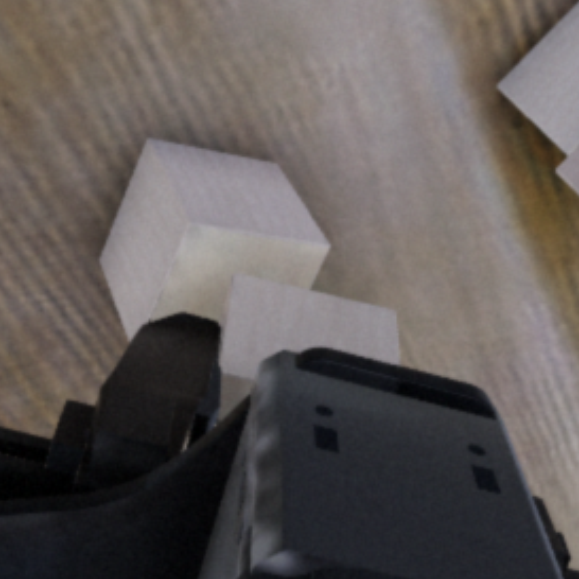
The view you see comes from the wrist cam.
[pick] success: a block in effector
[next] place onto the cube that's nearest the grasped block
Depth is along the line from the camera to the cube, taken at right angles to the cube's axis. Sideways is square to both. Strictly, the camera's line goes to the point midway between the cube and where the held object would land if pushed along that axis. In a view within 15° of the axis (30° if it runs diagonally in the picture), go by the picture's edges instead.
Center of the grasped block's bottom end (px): (294, 355)
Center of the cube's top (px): (233, 300)
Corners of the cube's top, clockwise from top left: (189, 222), (334, 245), (273, 371), (131, 356)
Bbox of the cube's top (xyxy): [131, 222, 334, 371]
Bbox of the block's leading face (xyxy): [198, 269, 397, 435]
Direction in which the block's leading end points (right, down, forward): [0.06, -0.44, 0.90]
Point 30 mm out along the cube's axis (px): (288, 412)
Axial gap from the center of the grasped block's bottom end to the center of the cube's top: 14.8 mm
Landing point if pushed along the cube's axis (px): (267, 303)
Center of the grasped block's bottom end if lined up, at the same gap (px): (259, 353)
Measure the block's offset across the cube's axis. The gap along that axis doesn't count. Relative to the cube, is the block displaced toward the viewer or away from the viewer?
Away from the viewer
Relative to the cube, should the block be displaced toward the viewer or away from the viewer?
Toward the viewer
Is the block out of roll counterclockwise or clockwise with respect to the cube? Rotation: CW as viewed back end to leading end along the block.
Counterclockwise
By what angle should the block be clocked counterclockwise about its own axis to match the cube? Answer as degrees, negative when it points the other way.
-9
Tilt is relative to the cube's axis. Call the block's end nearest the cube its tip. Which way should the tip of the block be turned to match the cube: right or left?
Left
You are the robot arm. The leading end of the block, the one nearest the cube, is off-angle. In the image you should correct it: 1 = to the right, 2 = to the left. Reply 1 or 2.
2
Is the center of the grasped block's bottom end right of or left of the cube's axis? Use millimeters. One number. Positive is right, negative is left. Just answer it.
5.4
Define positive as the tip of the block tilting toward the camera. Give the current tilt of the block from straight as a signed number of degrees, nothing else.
-14
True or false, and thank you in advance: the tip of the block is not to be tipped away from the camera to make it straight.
True
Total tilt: 23°
